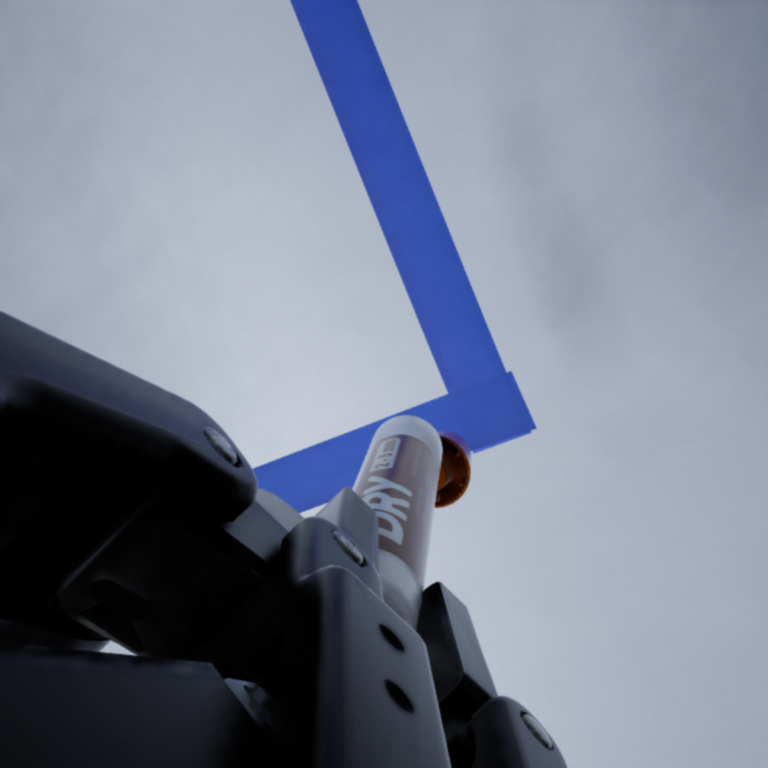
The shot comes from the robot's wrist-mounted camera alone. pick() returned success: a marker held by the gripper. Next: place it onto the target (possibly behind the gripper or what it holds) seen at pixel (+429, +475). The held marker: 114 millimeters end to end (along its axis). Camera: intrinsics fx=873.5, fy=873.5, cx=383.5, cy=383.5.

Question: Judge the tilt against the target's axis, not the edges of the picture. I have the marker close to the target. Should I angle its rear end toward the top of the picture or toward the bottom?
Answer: Top

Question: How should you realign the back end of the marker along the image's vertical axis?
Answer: Tilt it up

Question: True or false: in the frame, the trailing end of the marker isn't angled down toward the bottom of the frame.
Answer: False

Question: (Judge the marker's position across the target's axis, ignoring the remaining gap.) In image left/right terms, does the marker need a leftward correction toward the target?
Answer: No

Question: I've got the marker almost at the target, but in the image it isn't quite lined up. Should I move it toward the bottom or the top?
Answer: bottom

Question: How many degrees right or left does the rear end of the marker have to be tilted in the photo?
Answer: 6° left.

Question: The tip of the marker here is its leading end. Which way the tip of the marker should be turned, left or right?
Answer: It should be turned to the right.
